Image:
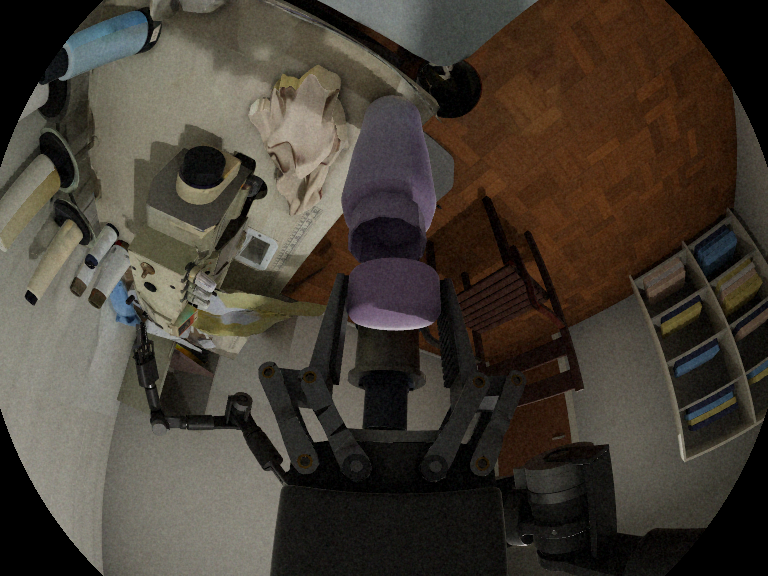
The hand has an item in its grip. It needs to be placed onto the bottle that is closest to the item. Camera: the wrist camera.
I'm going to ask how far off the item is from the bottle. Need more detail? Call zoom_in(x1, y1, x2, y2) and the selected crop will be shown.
zoom_in(280, 190, 450, 360)
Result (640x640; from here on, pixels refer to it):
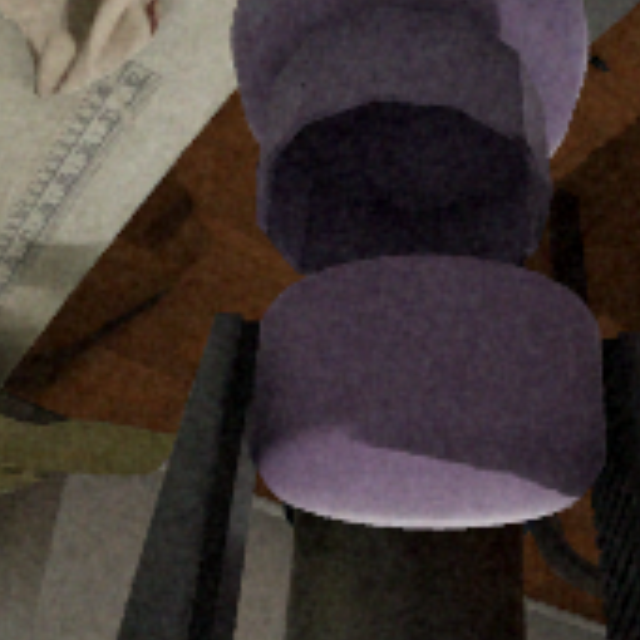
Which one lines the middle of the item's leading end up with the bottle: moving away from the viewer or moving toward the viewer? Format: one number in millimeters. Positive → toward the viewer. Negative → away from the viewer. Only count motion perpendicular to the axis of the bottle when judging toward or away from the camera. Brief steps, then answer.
Leading end at (429, 333), bottle at (402, 209)
Gap along the axis ≈ 16.0 mm
Pushed straight on, it lands at (431, 261)
Its miss has a component of 51.2 px away from the viewer
Scale that way ≈ 4.05 px/mm
Offset = 51.2 / 4.05 = 12.6 mm
Final answer: 12.6
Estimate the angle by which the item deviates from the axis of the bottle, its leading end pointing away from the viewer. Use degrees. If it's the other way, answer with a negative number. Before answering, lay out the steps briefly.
If it were straight, the item would be seen about 52° from end-on
It's seen about 65° from end-on
Its tail end leans 65 - 52 = 13° away from the viewer, so its leading end points toward the viewer
Final answer: -13
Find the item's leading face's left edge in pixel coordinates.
(261, 329)
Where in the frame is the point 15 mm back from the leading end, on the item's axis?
(428, 419)
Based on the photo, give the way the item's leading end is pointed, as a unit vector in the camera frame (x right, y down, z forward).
[0.03, -0.92, 0.38]
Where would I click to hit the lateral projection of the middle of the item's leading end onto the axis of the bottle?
(398, 281)
